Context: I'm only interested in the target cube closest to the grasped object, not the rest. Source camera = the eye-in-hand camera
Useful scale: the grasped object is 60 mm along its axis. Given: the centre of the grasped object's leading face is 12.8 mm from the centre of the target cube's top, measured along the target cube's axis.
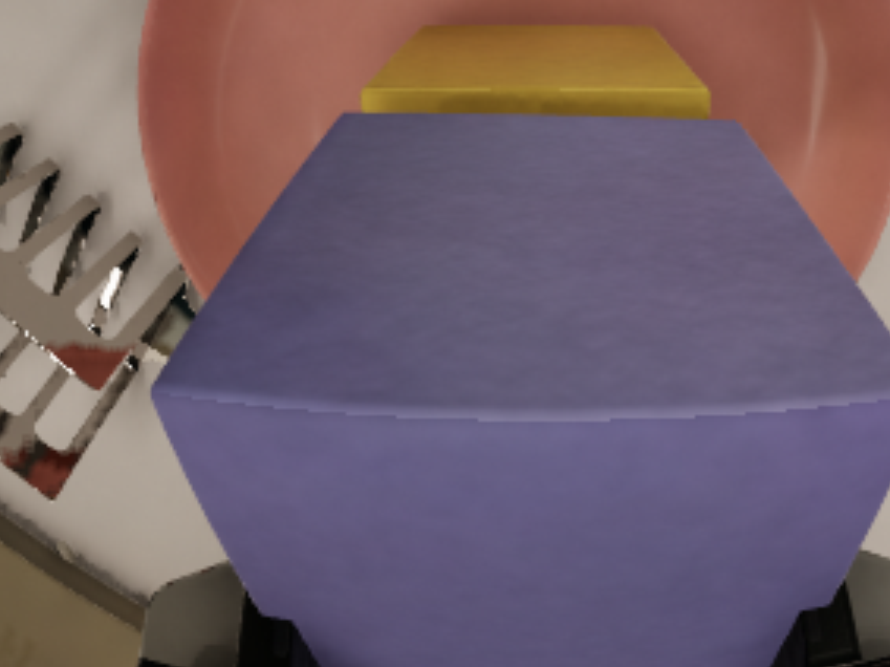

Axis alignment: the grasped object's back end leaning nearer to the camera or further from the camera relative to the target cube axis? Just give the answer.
Further
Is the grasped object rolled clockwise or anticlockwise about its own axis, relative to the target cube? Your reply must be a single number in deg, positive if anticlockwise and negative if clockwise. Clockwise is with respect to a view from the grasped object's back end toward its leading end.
-1
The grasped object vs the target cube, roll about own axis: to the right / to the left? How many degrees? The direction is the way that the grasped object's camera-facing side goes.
Right, 1°
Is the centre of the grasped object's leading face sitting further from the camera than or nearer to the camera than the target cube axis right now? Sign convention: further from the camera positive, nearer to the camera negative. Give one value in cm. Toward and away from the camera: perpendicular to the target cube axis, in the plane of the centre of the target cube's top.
-0.08
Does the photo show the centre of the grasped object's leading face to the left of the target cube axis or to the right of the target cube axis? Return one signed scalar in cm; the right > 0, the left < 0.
0.04
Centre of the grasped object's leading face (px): (537, 284)
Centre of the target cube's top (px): (535, 251)
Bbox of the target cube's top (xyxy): [356, 88, 713, 381]
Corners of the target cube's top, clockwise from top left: (356, 88), (713, 88), (685, 377), (393, 381)
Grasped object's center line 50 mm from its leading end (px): (542, 545)
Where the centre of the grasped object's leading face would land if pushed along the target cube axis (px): (537, 247)
